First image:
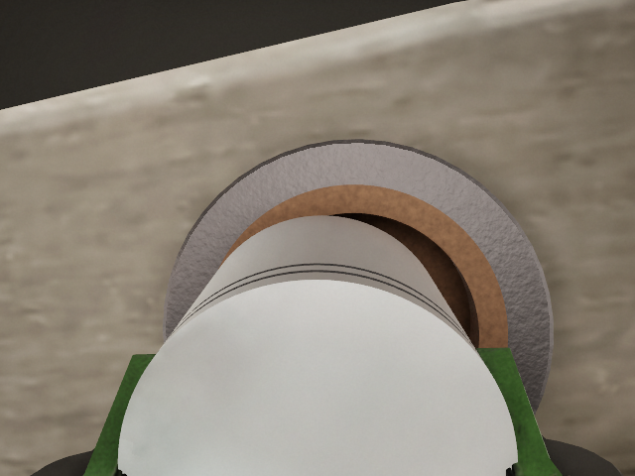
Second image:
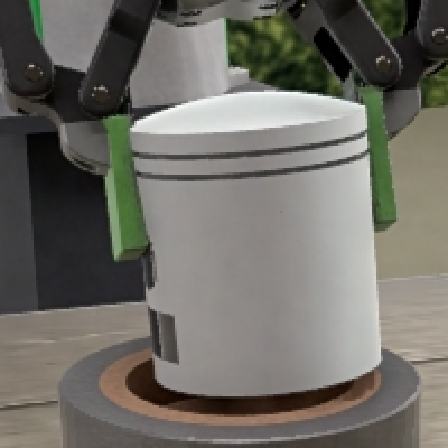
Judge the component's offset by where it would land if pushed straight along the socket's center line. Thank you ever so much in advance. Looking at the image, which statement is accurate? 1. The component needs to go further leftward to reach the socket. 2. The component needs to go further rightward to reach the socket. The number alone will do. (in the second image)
1
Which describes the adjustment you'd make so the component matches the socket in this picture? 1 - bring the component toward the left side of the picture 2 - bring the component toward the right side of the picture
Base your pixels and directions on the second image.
1
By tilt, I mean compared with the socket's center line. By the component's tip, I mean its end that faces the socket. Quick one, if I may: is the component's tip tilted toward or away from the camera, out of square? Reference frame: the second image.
Toward
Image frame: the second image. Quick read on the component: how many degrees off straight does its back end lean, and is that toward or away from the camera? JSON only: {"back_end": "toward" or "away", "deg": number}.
{"back_end": "away", "deg": 4}
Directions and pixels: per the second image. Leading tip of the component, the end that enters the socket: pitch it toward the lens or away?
Away
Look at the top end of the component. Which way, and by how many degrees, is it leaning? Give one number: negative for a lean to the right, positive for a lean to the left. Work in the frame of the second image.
+4°
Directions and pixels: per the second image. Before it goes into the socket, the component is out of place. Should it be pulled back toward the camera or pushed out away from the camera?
Pulled back
